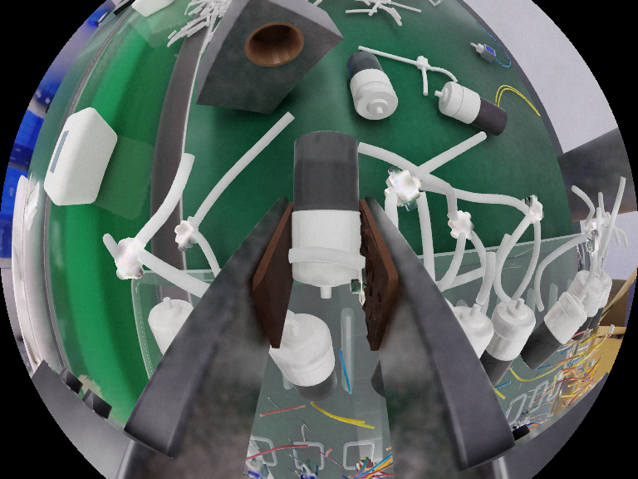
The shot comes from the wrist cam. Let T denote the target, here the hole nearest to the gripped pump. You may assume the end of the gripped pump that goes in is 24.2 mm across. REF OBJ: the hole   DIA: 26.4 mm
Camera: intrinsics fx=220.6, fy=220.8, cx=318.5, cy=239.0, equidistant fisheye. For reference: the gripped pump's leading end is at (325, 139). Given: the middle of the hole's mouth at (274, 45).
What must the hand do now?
Tilt the gripped pump's tail end 15° to the right and 6° toward the viewer, pivoting on its leading end. Shift the gripped pump 0.0092 m to the left and 0.0069 m toward the viewer. Then slide it straight in.

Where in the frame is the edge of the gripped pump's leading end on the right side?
(354, 139)

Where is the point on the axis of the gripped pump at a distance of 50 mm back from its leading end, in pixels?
(326, 269)

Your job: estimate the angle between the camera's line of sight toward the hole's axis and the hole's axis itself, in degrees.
34°

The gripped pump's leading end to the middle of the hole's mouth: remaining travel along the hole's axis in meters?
0.0612 m

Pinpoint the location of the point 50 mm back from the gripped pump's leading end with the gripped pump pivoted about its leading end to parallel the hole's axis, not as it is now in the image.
(361, 266)

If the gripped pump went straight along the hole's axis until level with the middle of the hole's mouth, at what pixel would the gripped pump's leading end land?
(295, 49)
